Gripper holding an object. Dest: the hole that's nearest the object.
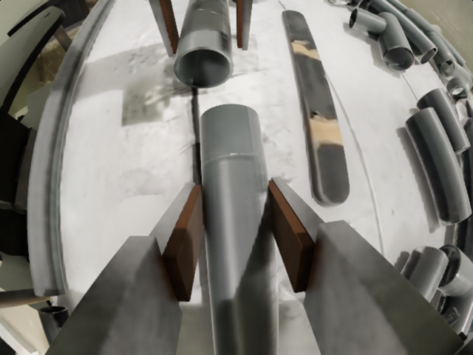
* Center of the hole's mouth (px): [203, 69]
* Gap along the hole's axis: 3.5 cm
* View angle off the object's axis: 59 degrees
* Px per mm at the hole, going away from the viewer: 1.3
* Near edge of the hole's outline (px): [202, 48]
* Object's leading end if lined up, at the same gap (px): [201, 122]
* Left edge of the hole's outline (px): [176, 70]
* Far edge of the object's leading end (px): [227, 134]
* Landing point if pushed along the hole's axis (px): [226, 67]
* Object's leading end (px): [229, 120]

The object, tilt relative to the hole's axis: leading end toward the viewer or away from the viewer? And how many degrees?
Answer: 1 degree toward
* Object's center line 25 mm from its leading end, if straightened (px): [232, 173]

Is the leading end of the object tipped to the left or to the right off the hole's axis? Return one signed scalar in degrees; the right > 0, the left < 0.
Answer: -1
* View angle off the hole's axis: 44 degrees
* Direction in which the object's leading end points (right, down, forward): [-0.07, -0.97, 0.25]

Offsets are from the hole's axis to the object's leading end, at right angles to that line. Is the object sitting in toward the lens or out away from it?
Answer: in

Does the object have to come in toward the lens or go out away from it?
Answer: out
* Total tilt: 1 degree
